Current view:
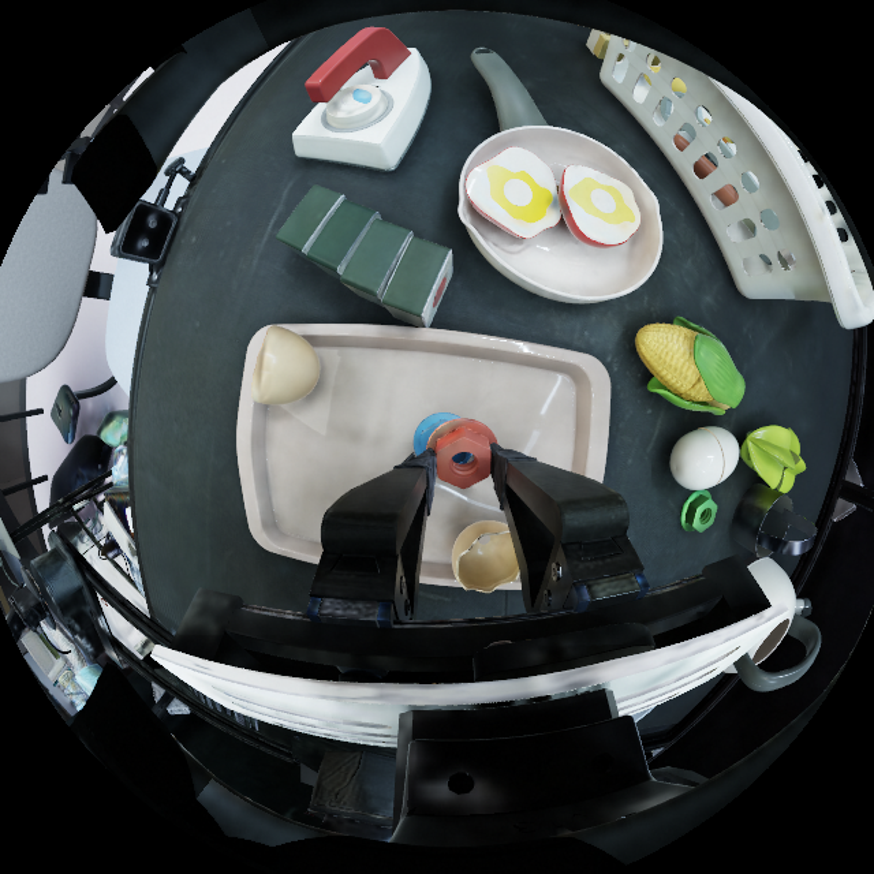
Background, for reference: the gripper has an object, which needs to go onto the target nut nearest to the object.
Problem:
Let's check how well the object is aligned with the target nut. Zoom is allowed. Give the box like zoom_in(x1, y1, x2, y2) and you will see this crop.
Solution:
zoom_in(400, 400, 560, 560)
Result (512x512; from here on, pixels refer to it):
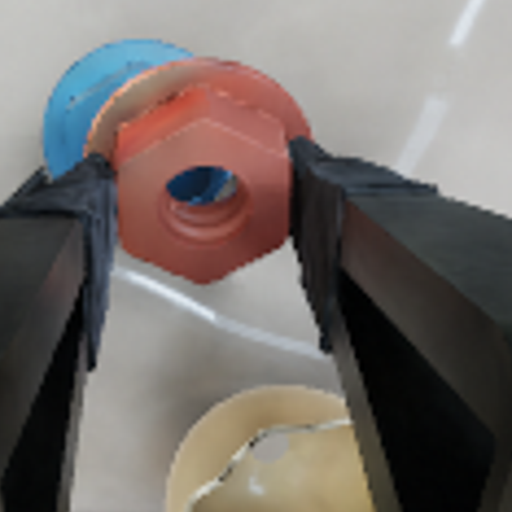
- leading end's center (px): [199, 162]
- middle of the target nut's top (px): [137, 151]
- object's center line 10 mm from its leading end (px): [203, 196]
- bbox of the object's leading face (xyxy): [84, 55, 314, 257]
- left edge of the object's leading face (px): [83, 162]
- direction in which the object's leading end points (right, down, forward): [0.02, -0.44, 0.90]
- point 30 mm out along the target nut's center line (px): [131, 197]

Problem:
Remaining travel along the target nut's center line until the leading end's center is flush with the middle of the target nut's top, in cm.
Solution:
Unclear from nearly end-on: roughly 0 to 1.7 cm. A side view would help.
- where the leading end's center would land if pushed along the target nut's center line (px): [196, 142]

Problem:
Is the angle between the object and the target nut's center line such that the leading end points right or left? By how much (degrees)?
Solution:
1.7 degrees left

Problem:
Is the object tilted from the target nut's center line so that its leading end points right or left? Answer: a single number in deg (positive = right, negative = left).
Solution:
-1.7

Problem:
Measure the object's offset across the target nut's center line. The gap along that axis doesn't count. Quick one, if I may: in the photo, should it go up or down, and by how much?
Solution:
Down, 2 mm

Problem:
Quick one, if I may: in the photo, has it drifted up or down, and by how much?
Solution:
Up, 2 mm

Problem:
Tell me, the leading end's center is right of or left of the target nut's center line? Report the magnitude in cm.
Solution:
1.0 cm right

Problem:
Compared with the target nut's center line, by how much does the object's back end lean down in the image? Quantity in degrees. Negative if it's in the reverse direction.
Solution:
16.1
